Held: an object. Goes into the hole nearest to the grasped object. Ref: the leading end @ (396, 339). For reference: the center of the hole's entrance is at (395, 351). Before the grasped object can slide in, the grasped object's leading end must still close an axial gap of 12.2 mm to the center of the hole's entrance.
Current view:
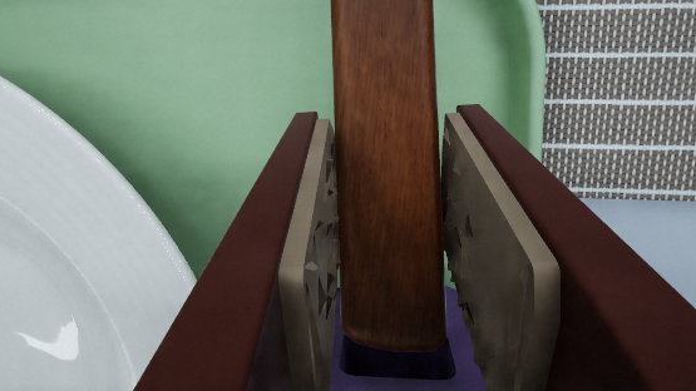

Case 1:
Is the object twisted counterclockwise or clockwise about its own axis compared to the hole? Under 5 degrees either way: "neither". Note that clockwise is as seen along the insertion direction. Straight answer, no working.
Clockwise
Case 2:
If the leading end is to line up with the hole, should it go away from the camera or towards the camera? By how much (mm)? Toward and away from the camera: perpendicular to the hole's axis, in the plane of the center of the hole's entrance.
15.7 mm away
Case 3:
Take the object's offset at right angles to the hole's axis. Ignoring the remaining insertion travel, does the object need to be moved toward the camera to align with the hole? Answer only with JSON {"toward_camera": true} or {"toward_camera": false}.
{"toward_camera": false}
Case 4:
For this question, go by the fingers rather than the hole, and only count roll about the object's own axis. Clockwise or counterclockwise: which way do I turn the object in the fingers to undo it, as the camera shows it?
counterclockwise
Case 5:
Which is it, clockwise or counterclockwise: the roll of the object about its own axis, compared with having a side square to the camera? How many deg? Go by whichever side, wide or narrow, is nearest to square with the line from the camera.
10 degrees clockwise
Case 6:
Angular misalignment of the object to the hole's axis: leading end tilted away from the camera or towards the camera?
Towards
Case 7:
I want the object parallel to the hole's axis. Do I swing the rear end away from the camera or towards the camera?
Towards
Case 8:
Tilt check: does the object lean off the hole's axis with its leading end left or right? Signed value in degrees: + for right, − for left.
1
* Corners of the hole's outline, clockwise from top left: (345, 327), (449, 331), (457, 381), (334, 374)
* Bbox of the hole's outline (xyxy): [334, 327, 457, 381]
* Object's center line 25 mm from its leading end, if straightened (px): (392, 195)
